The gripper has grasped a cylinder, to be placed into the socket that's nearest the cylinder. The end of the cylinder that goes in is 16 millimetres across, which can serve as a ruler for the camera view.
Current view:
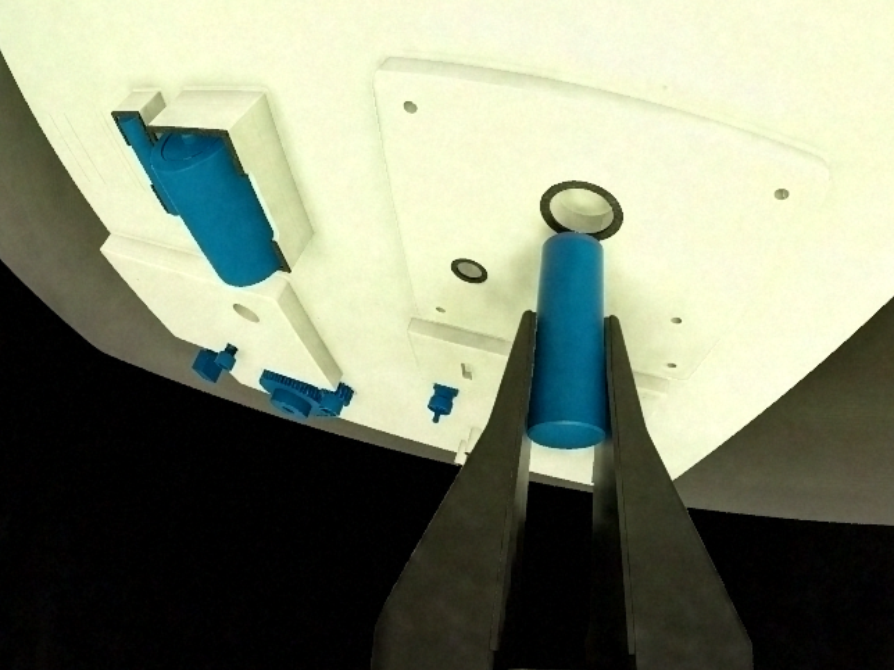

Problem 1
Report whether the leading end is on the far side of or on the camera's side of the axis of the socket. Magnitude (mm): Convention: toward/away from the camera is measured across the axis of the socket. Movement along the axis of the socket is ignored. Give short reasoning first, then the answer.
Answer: Leading end at (572,251), socket at (581,213)
Gap along the axis ≈ 10.7 mm
Pushed straight in, it lands at (580,222)
Its miss has a component of 9.2 px away from the camera
Scale that way ≈ 2.62 px/mm
Offset = 9.2 / 2.62 = 3.5 mm
Answer: Far side, 3.5 mm

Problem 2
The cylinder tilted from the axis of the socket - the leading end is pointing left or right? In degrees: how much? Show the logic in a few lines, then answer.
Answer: Leading end at (572,251)
30 mm back along its center line: (569,355)
If it were straight, that would be at (546,353)
The difference has a component of 23.1 px right
At about 4.55 px/mm, that's 23.1 / 4.55 = 5.1 mm
Its back end leans asin(5.1 / 30) = 10° that way, so its leading end points left
Answer: Left, 10 degrees

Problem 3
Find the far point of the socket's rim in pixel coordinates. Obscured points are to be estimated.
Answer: (575,234)

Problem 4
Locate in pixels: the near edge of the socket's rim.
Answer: (587,189)

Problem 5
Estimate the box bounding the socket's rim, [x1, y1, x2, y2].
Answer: [549, 188, 613, 235]

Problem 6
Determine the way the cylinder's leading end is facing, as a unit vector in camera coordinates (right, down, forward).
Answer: [0.02, -0.85, 0.52]
